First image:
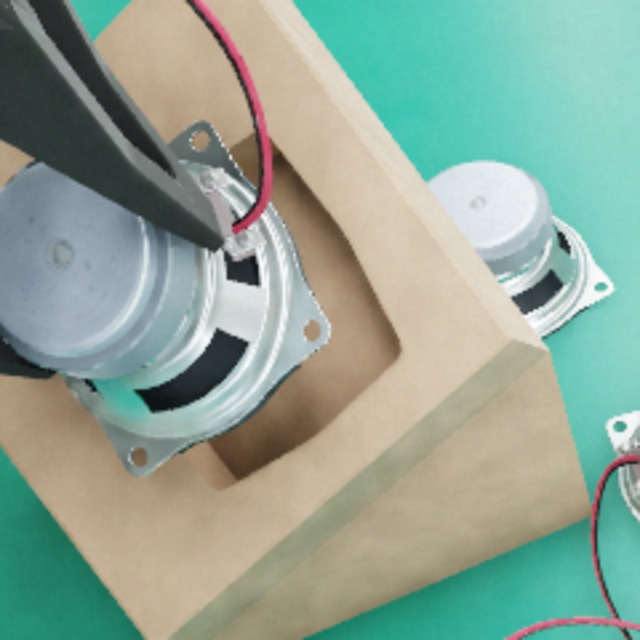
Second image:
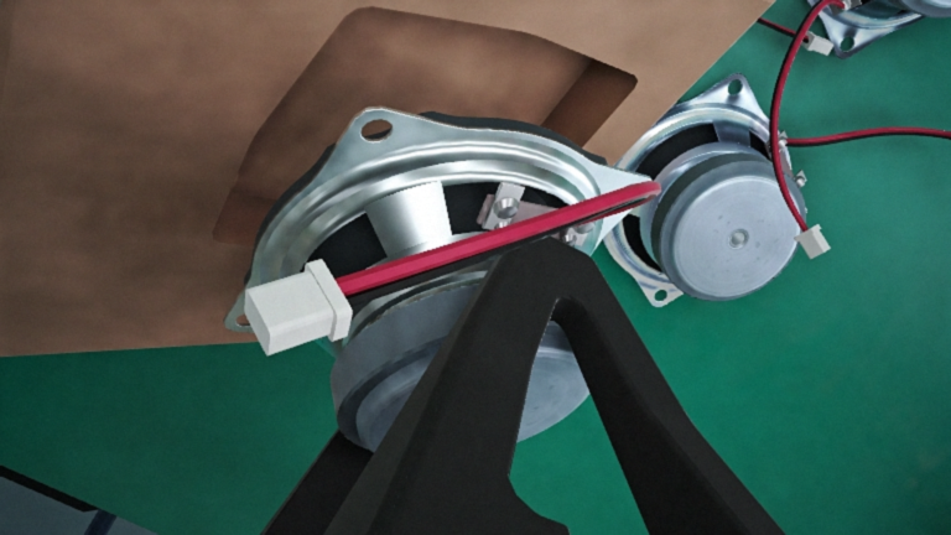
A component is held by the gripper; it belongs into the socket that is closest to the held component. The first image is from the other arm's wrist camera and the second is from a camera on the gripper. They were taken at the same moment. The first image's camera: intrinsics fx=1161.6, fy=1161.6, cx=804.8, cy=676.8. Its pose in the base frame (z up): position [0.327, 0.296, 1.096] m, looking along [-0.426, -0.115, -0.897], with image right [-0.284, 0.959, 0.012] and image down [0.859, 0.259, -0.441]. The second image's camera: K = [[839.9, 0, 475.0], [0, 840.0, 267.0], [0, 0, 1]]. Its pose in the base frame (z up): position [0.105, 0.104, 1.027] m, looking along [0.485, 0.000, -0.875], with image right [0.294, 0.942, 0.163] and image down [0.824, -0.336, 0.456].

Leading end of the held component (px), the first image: [179, 304]
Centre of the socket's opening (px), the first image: [238, 315]
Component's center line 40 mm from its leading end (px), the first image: [42, 247]
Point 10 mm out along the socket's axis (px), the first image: [212, 309]
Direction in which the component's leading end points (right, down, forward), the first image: [0.17, -0.03, 0.99]
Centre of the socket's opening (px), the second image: [424, 160]
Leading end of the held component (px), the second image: [433, 242]
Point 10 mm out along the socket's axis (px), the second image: [438, 202]
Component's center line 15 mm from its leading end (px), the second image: [452, 309]
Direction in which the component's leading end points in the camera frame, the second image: [-0.25, -0.82, 0.52]
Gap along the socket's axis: 17.4 mm
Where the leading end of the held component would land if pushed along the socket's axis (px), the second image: [408, 168]
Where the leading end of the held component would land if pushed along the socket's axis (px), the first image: [225, 316]
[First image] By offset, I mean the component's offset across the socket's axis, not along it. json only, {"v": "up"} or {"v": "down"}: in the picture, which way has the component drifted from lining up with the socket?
{"v": "down"}
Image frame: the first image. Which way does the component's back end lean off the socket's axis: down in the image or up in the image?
Up
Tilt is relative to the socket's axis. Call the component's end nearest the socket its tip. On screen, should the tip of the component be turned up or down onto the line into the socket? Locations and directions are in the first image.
up
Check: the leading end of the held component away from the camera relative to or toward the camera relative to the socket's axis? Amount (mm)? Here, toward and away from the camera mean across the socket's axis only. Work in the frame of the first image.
Away, 3.5 mm
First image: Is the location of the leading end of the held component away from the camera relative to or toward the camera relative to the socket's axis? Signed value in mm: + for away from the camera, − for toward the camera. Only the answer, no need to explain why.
3.5
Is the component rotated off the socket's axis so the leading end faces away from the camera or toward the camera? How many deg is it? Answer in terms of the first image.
Toward, 2°
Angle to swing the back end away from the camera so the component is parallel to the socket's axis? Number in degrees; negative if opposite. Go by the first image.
-2
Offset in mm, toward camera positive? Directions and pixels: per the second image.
-0.9 mm
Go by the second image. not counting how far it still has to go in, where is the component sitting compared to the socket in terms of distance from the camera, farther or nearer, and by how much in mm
farther, 0.9 mm
